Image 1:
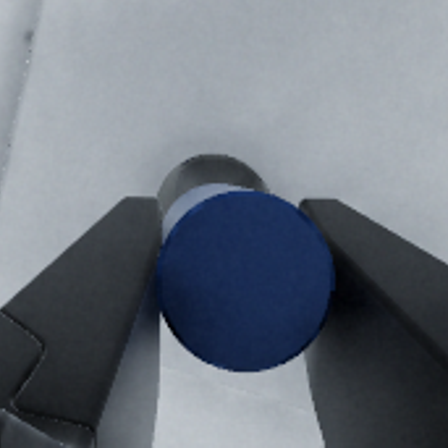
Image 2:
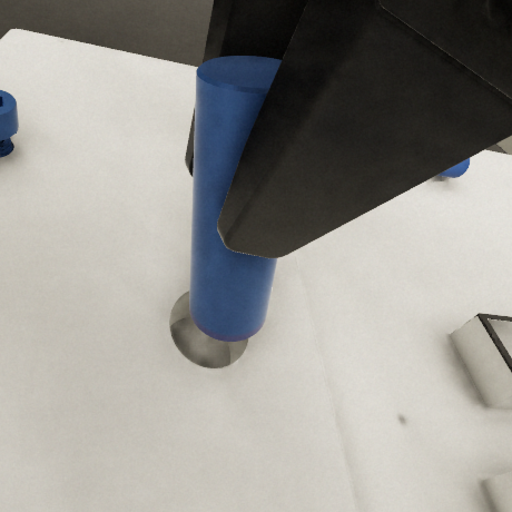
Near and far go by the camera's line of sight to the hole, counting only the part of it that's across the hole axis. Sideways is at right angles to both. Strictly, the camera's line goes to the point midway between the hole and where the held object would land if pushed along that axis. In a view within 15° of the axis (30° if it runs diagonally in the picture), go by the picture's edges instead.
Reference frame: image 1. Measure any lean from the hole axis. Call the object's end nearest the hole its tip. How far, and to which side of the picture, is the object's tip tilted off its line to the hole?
12° to the left
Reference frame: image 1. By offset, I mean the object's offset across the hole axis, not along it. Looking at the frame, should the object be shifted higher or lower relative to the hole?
Higher
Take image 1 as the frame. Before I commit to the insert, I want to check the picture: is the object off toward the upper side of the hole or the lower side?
It's off toward the lower side in the picture.
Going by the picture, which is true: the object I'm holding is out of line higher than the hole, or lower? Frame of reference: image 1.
lower
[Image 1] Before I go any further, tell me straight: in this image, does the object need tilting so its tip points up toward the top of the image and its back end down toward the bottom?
Yes
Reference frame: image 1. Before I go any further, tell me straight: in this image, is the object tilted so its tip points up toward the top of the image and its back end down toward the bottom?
No
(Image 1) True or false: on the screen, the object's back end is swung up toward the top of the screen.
True
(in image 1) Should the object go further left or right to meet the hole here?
left
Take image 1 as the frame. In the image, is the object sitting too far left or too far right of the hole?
Right
